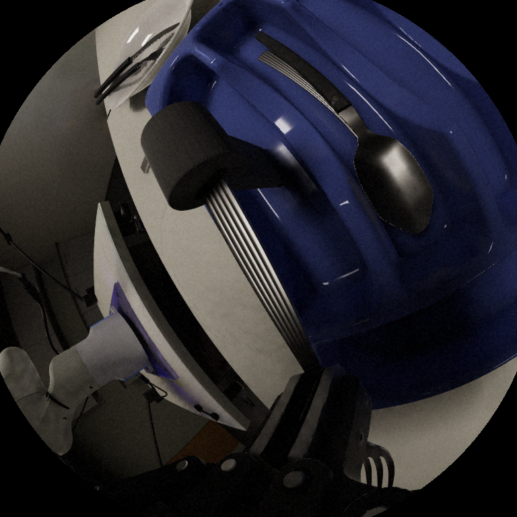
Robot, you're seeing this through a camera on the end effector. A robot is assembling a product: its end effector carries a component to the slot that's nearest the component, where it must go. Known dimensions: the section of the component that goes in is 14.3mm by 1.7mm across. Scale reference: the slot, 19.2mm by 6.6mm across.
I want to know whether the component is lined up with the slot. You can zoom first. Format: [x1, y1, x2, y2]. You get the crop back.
[150, 120, 320, 290]
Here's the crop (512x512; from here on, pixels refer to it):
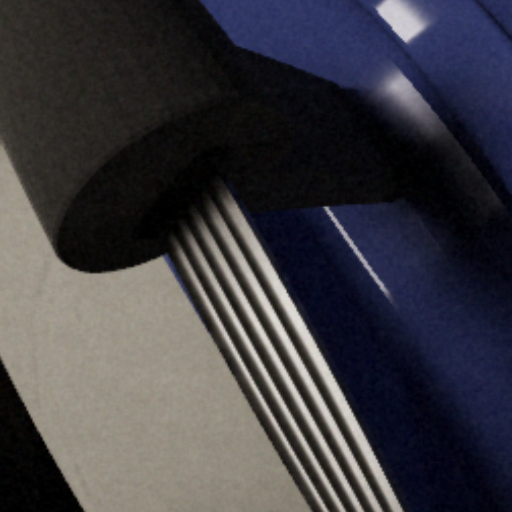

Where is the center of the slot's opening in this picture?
(178, 195)

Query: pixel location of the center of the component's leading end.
(188, 204)

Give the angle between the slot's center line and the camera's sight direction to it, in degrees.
64.1°

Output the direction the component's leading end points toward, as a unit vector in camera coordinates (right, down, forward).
[-0.49, -0.86, 0.15]

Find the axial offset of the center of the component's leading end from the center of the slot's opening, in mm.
2 mm

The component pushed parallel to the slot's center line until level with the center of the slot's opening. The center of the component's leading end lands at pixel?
(182, 195)

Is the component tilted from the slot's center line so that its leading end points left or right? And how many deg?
Right, 2.3°

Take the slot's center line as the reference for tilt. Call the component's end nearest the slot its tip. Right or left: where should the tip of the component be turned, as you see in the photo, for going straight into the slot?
left

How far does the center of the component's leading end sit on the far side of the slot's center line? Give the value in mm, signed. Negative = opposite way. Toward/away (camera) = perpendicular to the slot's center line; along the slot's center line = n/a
1

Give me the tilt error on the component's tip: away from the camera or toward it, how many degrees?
Away from the camera, 8.7°

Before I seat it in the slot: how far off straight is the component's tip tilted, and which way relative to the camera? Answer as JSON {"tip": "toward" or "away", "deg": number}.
{"tip": "away", "deg": 8.7}
